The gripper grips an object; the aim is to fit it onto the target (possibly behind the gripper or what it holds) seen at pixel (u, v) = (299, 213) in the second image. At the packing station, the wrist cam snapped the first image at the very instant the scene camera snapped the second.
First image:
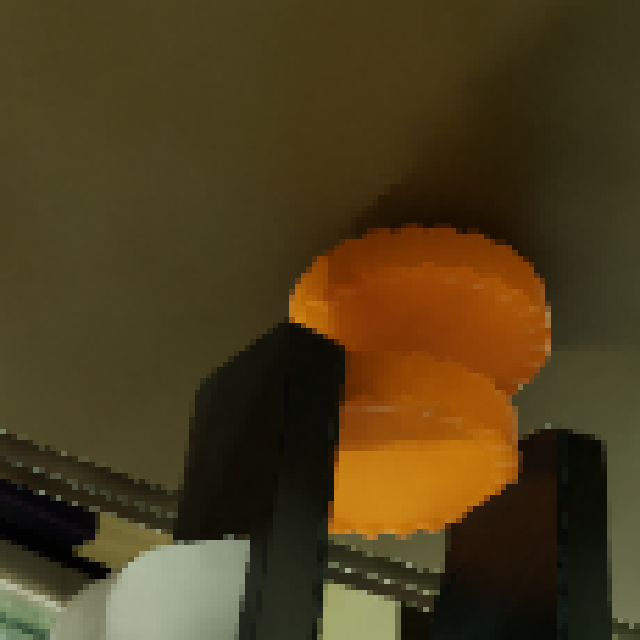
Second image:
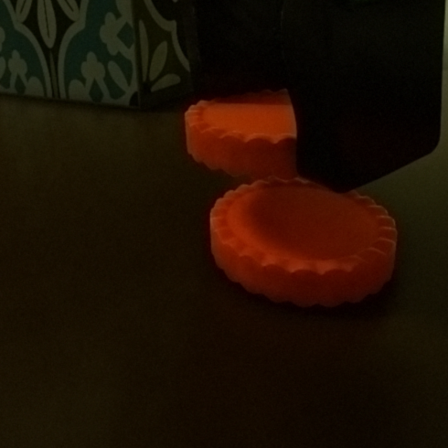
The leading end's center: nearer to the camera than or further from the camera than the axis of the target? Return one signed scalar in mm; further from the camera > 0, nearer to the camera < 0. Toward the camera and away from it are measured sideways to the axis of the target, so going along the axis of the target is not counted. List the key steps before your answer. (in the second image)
The second image: leading end at [274, 143], target at [299, 213]
The first image: leading end at [376, 425], target at [420, 351]
Let g be the gap along the axis, d the offset away from the second image's camera, and s the offset to the right in the second image
s ≈ -4.6 mm
In the second image it looks 12.0 mm out along the axis: 0.88 g + 0.47 d + 0.02 s = 12.0
In the first image it looks 8.4 mm out along the axis: 0.81 g - 0.57 d - 0.16 s = 8.4
Solving: g = 11.9 mm, d = 3.5 mm
Answer: 3.5

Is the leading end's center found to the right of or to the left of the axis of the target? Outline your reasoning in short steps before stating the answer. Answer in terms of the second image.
Leading end at [274, 143], target at [299, 213]
Gap along the axis ≈ 11.9 mm
Pushed straight on, it lands at [273, 203]
Its miss has a component of 25.3 px to the left
Scale that way ≈ 5.53 px/mm
Offset = 25.3 / 5.53 = 4.6 mm
Answer: Left

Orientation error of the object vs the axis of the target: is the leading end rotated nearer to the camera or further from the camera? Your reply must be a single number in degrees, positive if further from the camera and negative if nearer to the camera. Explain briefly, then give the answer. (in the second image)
Leading end at [274, 143]
10 mm back along its center line: [273, 90]
If it were straight, that would be at [274, 90]
The difference has a component of 0.2 px nearer to the camera
At about 1.17 px/mm, that's 0.2 / 1.17 = 0.2 mm
Its rear end leans asin(0.2 / 10) = 1° that way, so its leading end points further from the camera
Answer: 1
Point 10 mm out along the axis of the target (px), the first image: [422, 419]
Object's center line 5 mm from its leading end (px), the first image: [376, 462]
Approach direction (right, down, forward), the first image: [-0.04, -0.69, 0.73]
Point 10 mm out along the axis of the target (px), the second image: [300, 161]
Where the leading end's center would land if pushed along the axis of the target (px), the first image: [376, 342]
